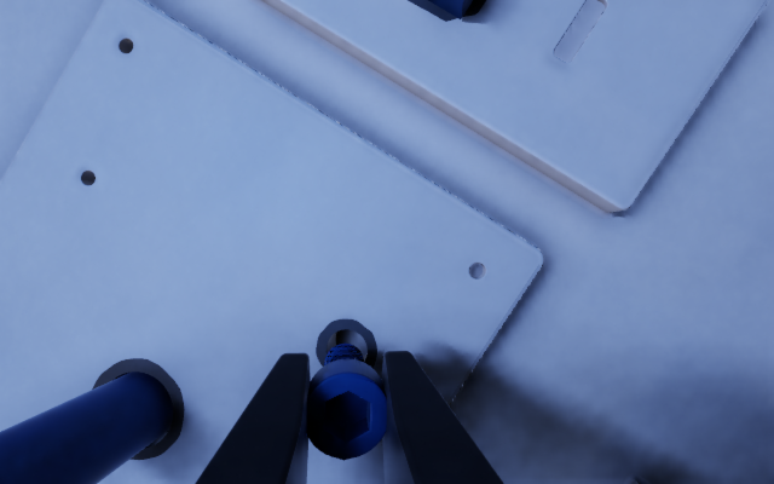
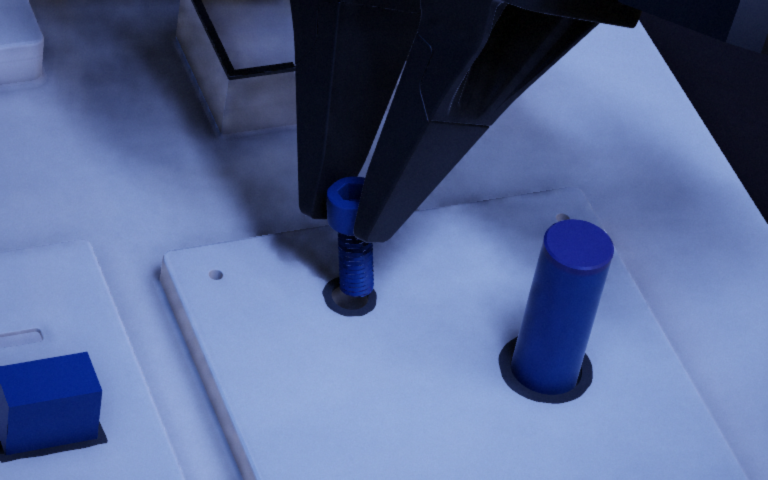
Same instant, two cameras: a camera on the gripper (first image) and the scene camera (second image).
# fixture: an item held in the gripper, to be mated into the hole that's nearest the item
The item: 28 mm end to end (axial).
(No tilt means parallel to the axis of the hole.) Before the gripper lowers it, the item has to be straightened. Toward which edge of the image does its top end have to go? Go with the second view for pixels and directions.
Right
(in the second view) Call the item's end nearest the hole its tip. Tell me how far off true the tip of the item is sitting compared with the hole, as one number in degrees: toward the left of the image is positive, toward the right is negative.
-10°
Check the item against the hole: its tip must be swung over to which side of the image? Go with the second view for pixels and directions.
Left
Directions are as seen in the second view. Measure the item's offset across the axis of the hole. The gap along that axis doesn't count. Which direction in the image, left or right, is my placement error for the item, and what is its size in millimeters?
Right, 1.2 mm
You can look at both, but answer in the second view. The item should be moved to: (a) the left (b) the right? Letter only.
a
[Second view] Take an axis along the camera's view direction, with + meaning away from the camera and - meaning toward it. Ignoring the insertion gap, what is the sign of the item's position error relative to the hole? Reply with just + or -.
+
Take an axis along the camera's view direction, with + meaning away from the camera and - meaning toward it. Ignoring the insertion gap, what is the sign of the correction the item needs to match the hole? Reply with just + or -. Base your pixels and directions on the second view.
-
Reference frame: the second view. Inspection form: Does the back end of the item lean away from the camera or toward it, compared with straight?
The back end leans 5° away from the camera.
